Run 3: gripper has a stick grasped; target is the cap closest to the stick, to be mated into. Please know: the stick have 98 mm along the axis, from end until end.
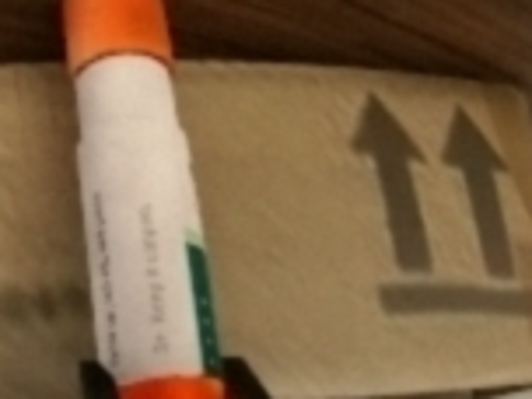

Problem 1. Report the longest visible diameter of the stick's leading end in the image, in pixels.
93
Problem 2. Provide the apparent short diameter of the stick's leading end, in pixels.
52
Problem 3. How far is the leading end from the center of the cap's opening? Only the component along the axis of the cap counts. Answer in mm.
2 mm
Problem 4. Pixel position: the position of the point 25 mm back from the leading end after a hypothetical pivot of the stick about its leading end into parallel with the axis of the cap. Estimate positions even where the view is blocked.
[134, 171]
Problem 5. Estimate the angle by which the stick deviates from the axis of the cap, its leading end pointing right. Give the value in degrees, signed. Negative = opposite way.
-1
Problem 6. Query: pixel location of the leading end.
[122, 82]
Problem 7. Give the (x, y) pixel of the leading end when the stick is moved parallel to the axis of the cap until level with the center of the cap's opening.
[121, 76]
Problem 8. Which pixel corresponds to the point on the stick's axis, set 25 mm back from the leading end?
[134, 166]
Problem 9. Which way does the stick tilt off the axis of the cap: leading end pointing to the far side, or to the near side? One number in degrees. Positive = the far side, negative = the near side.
+6
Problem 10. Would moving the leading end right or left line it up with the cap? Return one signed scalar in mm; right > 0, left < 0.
0
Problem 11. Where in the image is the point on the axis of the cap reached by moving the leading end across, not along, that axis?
[123, 82]
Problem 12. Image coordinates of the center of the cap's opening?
[122, 76]
